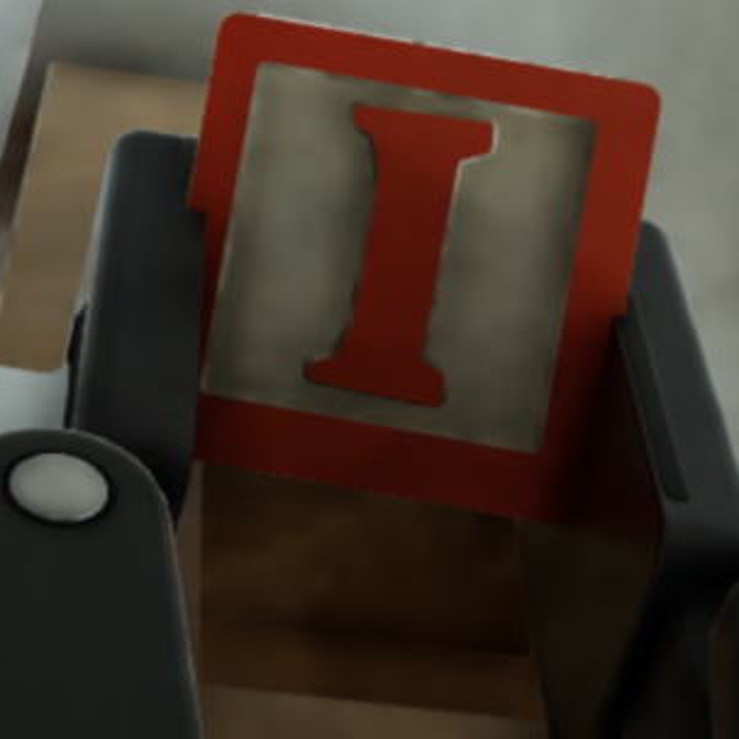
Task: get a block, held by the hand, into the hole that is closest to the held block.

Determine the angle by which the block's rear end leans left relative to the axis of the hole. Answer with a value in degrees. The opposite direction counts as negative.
2
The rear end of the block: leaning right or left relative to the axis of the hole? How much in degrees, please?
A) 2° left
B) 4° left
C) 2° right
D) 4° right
A
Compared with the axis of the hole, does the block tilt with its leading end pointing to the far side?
No
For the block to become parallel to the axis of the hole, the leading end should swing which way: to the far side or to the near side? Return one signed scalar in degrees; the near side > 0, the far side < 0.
-18
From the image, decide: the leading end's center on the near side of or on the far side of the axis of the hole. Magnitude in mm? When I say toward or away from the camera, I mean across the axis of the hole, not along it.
Far side, 4 mm
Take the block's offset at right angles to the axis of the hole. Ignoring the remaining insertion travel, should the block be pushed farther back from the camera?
No.
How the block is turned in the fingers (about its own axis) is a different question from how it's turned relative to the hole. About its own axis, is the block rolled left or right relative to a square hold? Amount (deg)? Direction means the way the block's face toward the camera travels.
Left, 7°
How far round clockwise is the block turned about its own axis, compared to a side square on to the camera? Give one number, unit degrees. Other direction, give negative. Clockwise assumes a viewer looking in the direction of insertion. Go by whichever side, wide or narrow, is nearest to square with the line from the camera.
-3
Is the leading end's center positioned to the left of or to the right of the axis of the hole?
Left
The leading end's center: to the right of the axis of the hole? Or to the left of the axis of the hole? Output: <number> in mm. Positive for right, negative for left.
-5
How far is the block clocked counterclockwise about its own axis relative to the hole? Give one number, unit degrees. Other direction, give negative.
-6
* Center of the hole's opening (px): (407, 567)
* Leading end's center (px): (360, 441)
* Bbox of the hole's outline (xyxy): [199, 428, 654, 734]
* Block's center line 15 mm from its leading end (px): (396, 239)
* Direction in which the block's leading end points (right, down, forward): [-0.17, 0.98, 0.01]
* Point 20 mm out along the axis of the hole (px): (461, 321)
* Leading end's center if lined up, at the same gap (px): (424, 488)
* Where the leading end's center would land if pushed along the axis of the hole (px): (344, 518)
